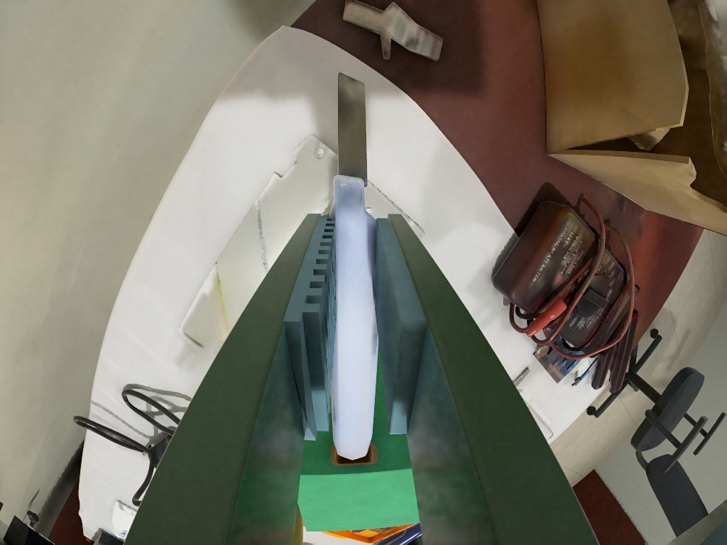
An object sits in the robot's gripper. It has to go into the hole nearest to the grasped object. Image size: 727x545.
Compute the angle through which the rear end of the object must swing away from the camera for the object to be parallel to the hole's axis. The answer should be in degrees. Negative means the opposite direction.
-1

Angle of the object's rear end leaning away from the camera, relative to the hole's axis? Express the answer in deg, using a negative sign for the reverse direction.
1

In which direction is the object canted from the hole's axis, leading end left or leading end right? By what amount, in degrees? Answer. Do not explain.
Left, 1°

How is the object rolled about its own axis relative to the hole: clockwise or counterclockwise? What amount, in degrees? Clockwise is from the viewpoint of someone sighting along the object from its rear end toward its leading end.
Counterclockwise, 2°

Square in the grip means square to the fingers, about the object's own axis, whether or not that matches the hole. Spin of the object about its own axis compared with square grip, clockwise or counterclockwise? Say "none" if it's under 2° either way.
Counterclockwise

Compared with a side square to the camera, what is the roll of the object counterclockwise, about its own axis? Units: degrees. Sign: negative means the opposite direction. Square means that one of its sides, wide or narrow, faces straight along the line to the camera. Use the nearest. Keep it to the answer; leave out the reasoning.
6

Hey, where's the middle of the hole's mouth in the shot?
(354, 453)

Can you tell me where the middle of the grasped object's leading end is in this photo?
(353, 453)

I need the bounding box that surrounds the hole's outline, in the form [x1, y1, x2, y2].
[334, 443, 373, 463]

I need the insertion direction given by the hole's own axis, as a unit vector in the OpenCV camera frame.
[-0.01, 0.94, 0.33]

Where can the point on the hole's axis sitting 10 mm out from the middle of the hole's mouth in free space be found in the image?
(353, 437)

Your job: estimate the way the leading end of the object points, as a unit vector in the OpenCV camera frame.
[-0.03, 0.95, 0.31]

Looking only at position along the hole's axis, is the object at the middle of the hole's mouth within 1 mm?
Yes

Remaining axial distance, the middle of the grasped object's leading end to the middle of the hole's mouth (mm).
1 mm

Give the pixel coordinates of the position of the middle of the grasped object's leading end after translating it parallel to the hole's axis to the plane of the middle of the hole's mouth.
(353, 454)
